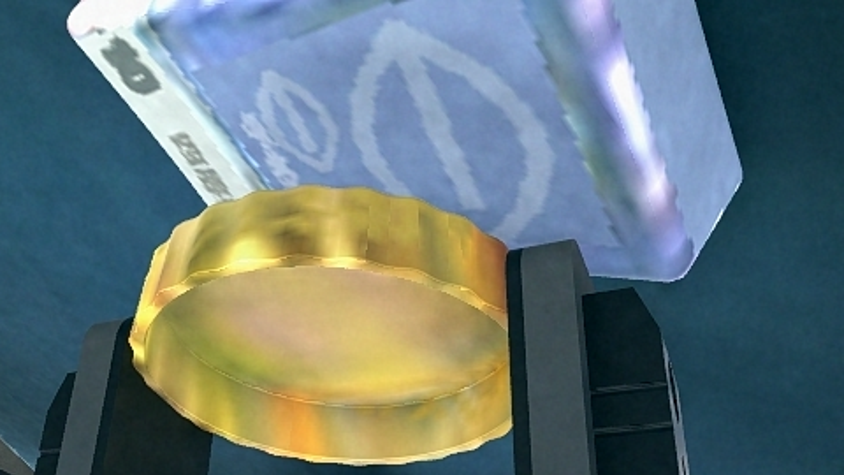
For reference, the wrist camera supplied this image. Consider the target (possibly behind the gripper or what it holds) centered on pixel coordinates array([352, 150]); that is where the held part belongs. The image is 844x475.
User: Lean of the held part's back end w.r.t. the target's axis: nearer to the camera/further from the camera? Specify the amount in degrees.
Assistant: 8.3 degrees nearer

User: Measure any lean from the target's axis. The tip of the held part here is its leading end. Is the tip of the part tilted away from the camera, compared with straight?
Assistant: Yes

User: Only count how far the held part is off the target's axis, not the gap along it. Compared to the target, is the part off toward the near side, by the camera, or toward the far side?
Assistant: Toward the far side, 4.5 mm.

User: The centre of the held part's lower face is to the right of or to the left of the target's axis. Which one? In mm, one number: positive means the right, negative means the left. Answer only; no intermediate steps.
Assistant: 8.4

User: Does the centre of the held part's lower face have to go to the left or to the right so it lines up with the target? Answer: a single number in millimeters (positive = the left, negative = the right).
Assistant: 8.4

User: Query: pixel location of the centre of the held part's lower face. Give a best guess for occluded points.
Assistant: (340, 309)

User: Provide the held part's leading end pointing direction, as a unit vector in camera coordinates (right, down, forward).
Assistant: [0.11, -0.84, 0.54]

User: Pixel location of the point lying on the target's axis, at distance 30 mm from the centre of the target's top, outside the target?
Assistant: (242, 337)

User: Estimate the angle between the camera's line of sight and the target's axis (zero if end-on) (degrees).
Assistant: 53.6

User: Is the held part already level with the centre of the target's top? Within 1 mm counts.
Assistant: no

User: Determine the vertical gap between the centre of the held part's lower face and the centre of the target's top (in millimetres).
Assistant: 18.4

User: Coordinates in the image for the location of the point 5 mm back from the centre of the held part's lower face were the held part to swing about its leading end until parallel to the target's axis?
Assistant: (322, 342)

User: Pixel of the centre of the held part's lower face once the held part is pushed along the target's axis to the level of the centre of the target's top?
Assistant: (398, 200)

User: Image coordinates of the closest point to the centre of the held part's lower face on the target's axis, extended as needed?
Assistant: (288, 260)
